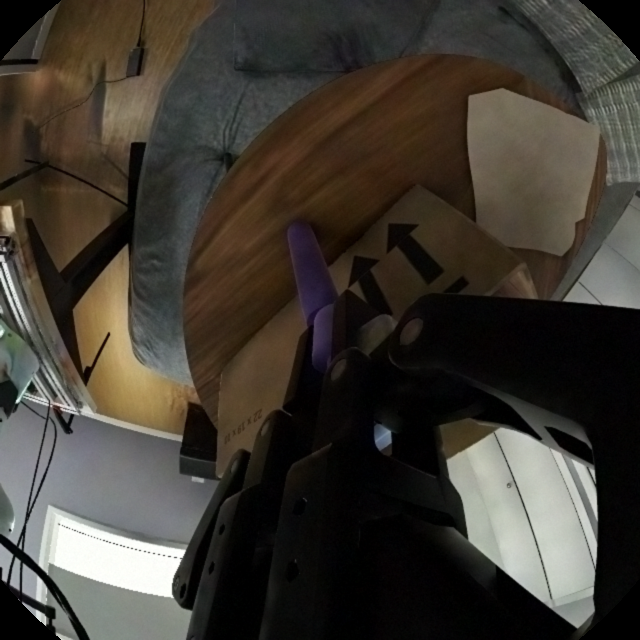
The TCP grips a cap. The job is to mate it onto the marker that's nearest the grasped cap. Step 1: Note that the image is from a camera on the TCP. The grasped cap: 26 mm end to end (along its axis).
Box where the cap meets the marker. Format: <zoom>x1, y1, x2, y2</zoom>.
<zoom>270, 250, 380, 360</zoom>
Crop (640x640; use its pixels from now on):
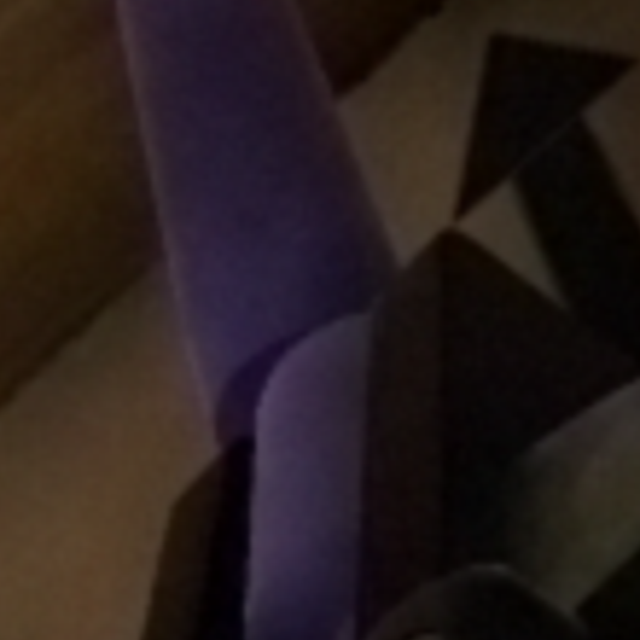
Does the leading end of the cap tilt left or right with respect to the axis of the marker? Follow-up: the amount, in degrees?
6° right
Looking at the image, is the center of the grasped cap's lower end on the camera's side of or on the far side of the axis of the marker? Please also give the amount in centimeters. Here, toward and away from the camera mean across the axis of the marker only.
0.6 cm to the camera's side
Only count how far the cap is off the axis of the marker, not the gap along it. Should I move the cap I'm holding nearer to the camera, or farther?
I should move it farther.
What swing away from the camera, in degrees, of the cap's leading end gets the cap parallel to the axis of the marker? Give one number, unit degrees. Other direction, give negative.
-6
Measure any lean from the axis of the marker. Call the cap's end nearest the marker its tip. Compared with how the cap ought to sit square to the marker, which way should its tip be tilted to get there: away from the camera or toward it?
Toward it
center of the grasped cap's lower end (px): (383, 411)
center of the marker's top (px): (325, 415)
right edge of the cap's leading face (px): (508, 383)
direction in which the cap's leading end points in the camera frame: [-0.04, -0.60, 0.80]
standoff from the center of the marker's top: 0.7 cm
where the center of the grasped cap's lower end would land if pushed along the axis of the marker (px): (361, 337)
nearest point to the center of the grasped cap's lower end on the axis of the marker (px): (345, 490)
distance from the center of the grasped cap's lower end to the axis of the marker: 0.7 cm
